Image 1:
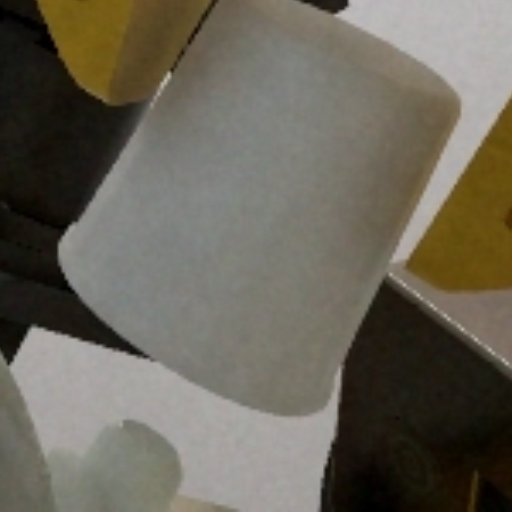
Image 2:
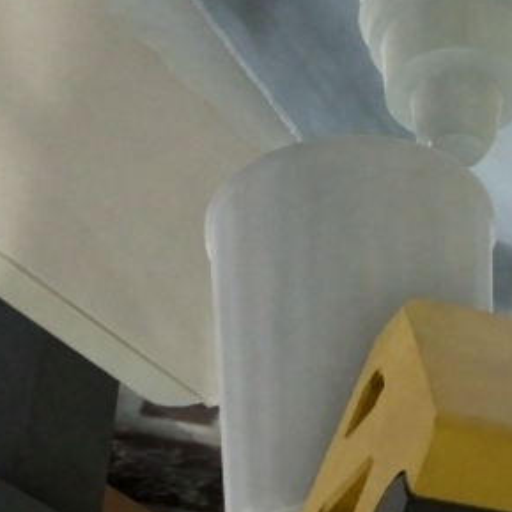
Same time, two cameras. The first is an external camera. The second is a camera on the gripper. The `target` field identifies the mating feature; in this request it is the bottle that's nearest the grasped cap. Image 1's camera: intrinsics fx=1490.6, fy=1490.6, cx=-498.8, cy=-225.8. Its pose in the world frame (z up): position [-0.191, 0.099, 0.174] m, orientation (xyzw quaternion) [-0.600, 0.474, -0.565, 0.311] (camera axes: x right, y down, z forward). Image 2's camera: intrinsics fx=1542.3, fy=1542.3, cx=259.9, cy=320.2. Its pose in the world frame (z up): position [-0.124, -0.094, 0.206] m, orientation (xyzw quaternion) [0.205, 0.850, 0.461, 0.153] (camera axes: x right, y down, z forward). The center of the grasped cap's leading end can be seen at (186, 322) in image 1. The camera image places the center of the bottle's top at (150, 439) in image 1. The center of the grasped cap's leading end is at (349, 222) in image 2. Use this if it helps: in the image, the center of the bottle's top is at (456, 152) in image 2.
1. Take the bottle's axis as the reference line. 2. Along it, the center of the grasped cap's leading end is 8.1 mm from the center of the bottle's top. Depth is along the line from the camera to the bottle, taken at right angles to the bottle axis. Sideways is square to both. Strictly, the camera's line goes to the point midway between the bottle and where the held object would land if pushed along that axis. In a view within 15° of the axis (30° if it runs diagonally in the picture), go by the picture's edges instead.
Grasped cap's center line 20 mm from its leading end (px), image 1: (288, 137)
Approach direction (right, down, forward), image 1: [-0.38, 0.91, 0.17]
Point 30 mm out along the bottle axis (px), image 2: (454, 456)
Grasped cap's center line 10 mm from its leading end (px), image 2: (353, 322)
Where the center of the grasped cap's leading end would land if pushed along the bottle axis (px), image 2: (353, 147)
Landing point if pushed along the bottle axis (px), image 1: (145, 396)
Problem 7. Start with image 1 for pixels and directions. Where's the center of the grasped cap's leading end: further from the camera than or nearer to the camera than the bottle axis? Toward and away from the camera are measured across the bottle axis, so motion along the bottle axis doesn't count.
Further
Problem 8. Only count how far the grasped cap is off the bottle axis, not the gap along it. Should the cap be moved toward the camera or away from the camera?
toward the camera
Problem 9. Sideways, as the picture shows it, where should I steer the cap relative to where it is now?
Further right
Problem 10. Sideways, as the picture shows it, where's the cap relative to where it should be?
Too far left
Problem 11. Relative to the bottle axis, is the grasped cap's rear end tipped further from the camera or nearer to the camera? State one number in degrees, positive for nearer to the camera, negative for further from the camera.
3.9
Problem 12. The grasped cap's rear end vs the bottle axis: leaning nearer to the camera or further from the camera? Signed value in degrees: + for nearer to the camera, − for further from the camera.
3.9
